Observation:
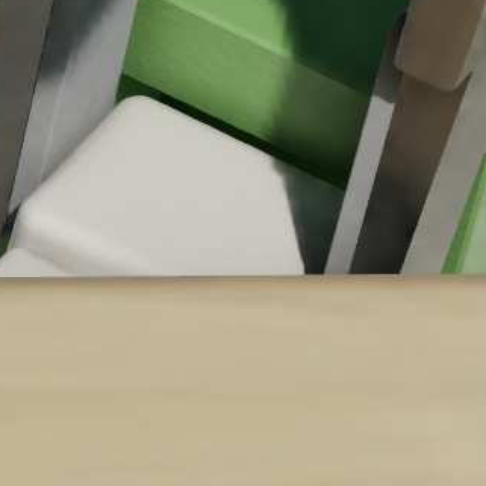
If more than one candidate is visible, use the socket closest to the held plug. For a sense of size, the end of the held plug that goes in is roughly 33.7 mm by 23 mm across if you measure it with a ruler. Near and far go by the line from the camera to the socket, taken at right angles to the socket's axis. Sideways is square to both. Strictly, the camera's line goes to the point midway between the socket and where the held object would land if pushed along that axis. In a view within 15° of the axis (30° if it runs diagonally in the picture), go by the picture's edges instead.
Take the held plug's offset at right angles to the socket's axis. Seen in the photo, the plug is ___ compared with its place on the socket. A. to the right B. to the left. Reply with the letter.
A

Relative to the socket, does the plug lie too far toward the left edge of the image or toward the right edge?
It lies too far toward the right edge.

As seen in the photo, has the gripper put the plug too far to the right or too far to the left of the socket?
It has put it too far to the right.

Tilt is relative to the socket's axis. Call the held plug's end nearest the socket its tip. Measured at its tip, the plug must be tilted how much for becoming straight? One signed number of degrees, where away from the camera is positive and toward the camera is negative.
-6°

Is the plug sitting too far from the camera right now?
No
